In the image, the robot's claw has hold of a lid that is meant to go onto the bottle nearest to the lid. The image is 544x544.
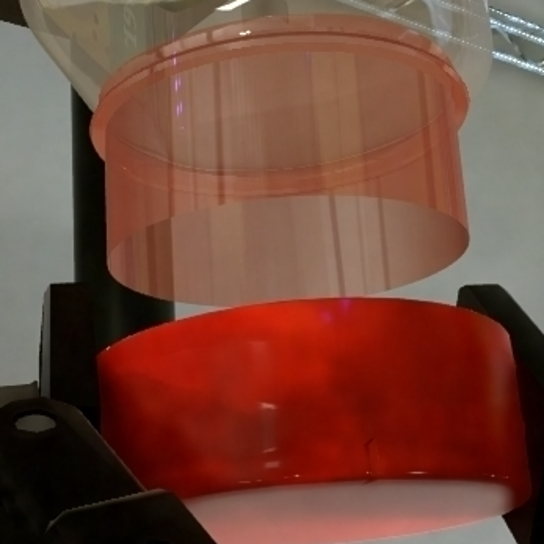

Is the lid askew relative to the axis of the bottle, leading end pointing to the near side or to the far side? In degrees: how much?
3° to the far side

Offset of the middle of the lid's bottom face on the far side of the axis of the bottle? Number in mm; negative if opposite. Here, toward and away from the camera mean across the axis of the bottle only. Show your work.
Leading end at [292, 367], bottle at [277, 134]
Gap along the axis ≈ 33.3 mm
Pushed straight on, it lands at [276, 133]
Its miss has a component of 0.2 px to the near side
Scale that way ≈ 2.91 px/mm
Offset = 0.2 / 2.91 = 0.1 mm
=> -0.1
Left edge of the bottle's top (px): [91, 149]
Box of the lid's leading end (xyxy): [84, 295, 509, 418]
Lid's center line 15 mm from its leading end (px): [303, 480]
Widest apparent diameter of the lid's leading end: 427 px
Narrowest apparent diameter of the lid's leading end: 116 px
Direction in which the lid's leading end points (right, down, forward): [-0.05, -0.94, 0.33]
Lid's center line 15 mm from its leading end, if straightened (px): [300, 481]
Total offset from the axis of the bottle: 0.1 mm
